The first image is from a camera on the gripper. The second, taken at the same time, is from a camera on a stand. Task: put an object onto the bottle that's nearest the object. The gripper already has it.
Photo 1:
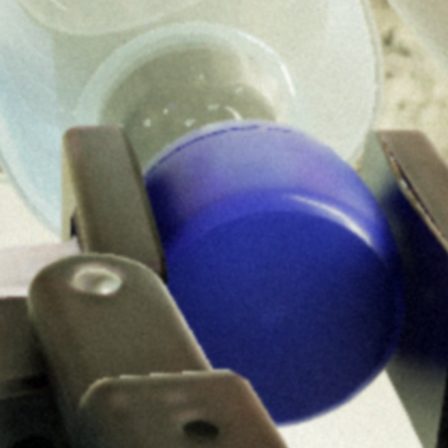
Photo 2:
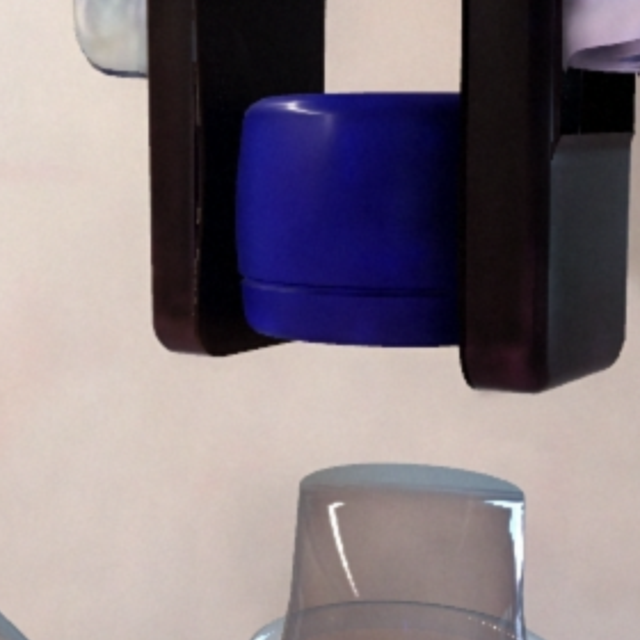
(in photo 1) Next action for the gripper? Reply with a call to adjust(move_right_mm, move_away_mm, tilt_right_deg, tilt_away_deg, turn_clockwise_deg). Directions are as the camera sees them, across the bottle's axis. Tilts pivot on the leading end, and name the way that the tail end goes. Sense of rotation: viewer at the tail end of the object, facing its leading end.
adjust(-2.2, 2.5, -1, 0, 0)
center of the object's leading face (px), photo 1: (239, 227)
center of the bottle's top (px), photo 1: (208, 190)
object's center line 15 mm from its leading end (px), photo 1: (261, 289)
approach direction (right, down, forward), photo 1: [0.01, -0.41, 0.91]
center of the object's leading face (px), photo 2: (390, 327)
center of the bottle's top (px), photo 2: (410, 488)
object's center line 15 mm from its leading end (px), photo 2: (395, 171)
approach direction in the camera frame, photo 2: [-0.01, 0.97, 0.23]
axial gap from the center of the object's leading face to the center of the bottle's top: 16.7 mm
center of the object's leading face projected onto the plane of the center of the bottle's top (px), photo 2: (384, 492)
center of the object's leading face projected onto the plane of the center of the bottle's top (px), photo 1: (220, 169)

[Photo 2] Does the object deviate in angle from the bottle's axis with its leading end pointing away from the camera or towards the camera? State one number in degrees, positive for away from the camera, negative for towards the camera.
0
